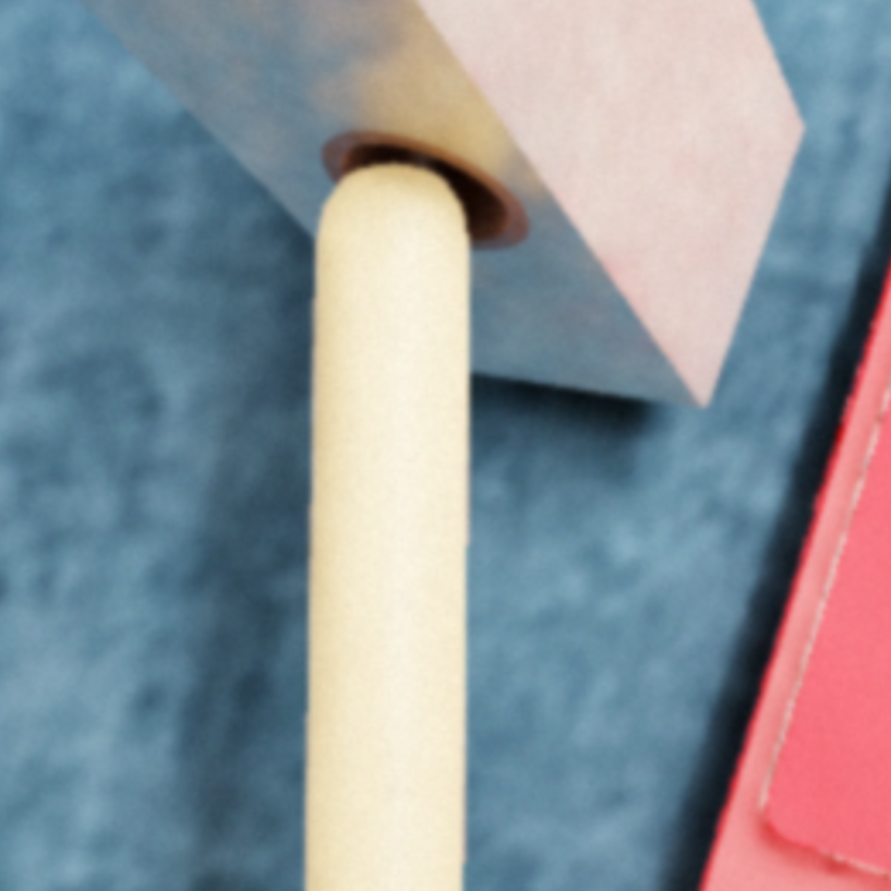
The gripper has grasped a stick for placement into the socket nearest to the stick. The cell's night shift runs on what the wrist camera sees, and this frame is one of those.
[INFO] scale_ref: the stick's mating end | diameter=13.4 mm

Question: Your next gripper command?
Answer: Tilt the stick's back end 18 deg left, pivoting on its leading end. Shift the stick 3.1 mm right and 3.5 mm to the far side. Then push it straight in.
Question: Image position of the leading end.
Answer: [393, 173]
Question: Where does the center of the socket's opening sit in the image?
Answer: [425, 194]
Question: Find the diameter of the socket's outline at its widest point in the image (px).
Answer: 180
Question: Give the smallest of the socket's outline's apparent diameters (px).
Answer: 72
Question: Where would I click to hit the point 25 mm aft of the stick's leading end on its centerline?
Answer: [389, 476]
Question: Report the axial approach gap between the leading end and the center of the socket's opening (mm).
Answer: 0.8
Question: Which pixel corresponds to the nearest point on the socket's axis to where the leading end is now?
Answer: [422, 203]
